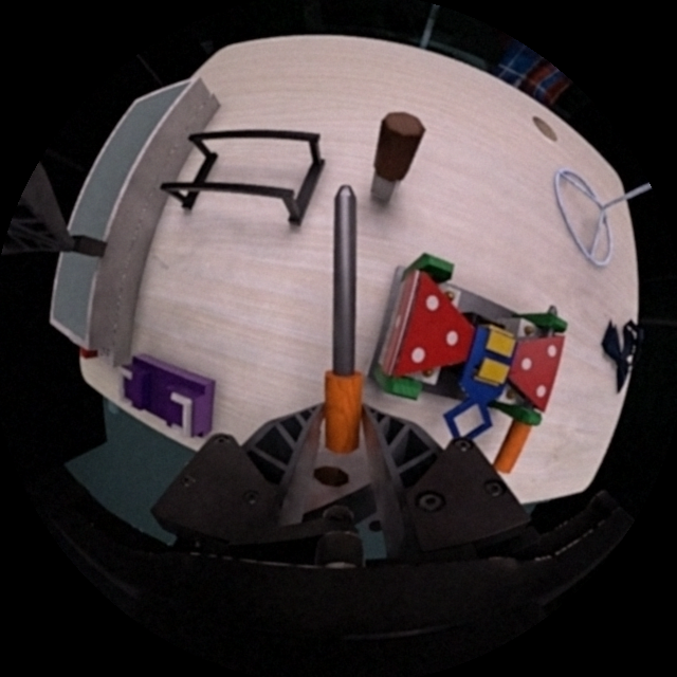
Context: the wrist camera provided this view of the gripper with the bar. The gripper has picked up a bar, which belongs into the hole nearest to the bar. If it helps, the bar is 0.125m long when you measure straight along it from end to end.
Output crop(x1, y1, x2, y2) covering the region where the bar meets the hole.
crop(260, 300, 460, 500)
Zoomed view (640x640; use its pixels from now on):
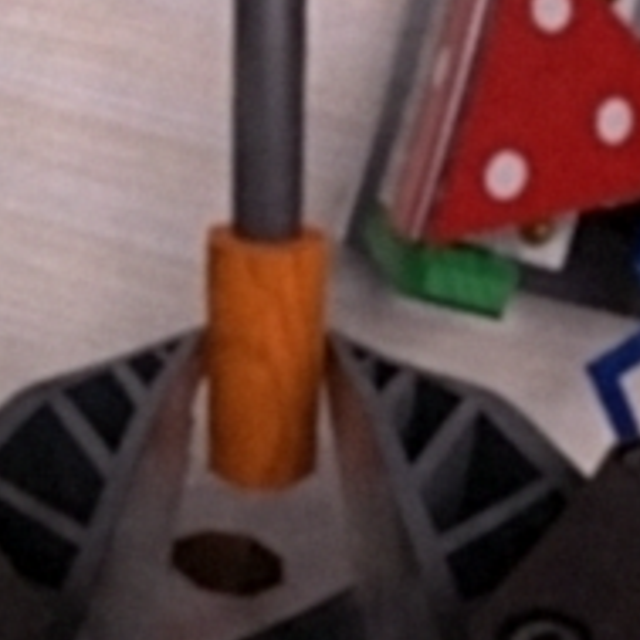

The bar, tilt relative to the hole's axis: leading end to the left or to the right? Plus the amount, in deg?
10 degrees right

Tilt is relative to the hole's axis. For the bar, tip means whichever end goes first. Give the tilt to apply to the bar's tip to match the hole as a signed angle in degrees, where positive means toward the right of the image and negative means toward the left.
-10°

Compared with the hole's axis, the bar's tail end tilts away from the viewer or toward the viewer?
toward

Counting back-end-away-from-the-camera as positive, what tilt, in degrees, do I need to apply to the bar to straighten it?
7 degrees

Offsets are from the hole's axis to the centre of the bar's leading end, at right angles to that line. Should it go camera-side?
Yes.

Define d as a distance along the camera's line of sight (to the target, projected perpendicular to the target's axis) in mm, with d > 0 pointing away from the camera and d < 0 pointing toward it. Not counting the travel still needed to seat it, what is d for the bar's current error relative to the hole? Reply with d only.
2.7

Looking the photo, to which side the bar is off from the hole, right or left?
Right

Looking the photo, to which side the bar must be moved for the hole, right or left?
Left

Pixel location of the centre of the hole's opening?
(228, 561)

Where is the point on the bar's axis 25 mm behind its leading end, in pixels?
(265, 322)

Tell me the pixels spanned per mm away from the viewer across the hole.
3.4

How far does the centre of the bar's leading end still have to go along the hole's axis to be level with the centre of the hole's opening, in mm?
19.4 mm

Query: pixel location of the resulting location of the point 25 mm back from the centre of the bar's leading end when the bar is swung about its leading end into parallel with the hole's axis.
(295, 319)

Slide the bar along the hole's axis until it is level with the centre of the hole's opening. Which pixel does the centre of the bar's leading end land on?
(239, 555)
